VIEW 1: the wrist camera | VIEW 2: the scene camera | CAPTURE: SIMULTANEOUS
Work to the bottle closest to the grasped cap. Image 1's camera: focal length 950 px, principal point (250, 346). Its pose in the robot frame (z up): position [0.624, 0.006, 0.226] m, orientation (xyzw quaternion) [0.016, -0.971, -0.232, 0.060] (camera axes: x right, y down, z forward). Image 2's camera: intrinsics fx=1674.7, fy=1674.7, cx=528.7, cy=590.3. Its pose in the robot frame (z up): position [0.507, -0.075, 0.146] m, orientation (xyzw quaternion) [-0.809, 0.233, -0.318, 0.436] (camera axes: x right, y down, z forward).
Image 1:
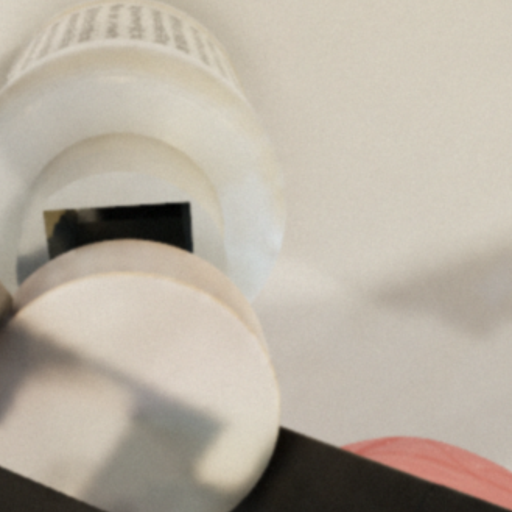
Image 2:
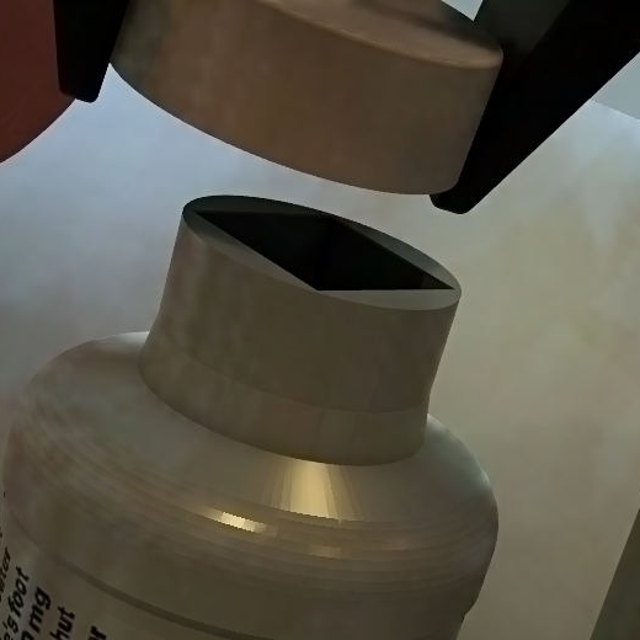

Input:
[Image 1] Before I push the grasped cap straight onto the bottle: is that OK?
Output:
No. Swing the grasped cap's rear end 4° away from the camera, pivoting on its leading end. Shift the grasped cap 10.5 mm towards the camera. Then slide it straight on.
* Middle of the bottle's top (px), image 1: (123, 274)
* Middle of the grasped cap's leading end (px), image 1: (130, 373)
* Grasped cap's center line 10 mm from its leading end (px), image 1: (129, 404)
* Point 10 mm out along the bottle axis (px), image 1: (122, 301)
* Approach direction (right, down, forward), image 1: [-0.11, -0.45, 0.89]
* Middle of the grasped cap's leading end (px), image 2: (288, 111)
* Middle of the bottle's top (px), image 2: (324, 250)
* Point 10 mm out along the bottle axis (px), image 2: (349, 161)
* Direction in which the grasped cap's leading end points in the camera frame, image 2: [-0.37, 0.81, 0.45]
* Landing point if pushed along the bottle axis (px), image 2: (262, 212)
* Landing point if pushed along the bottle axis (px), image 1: (130, 337)
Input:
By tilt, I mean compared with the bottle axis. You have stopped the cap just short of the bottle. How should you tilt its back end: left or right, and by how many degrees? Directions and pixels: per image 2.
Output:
Left, 3°
